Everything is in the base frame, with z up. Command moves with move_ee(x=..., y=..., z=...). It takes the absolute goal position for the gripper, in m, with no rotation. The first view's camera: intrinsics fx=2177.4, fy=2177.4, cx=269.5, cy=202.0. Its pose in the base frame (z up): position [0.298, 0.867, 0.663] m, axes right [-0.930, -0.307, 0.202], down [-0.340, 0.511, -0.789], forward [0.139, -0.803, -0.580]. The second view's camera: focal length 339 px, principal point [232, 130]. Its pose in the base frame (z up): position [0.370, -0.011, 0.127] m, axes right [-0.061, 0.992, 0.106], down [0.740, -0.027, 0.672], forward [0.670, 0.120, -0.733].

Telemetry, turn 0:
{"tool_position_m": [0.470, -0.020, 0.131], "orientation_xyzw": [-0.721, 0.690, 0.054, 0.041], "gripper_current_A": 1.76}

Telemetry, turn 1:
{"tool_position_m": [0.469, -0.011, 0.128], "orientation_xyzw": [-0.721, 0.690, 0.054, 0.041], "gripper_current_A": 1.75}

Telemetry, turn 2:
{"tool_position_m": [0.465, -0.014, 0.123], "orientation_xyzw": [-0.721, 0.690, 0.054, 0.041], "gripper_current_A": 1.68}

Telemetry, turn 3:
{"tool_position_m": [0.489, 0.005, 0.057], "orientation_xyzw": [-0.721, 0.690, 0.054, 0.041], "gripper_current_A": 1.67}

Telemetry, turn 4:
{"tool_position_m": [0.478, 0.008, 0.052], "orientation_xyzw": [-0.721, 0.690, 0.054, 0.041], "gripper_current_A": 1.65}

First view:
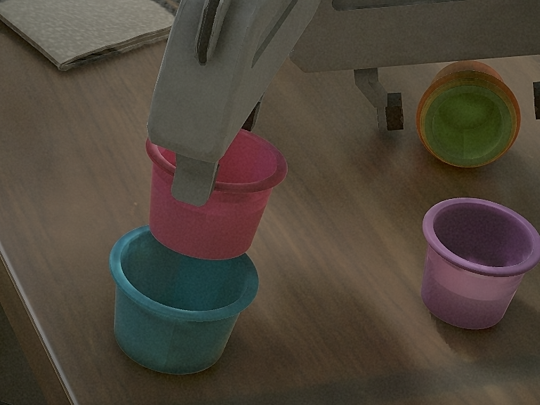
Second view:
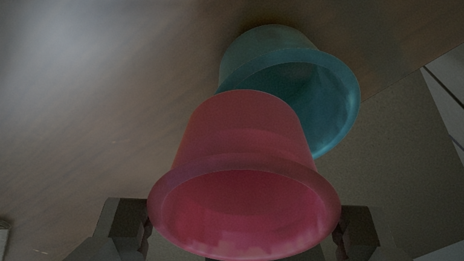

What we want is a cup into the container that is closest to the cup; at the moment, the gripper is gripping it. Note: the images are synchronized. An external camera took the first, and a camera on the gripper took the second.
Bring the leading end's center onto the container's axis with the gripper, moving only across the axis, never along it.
move_ee(x=0.477, y=0.029, z=0.052)
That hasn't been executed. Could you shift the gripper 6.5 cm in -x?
move_ee(x=0.413, y=0.008, z=0.052)
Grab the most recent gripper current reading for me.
1.65 A
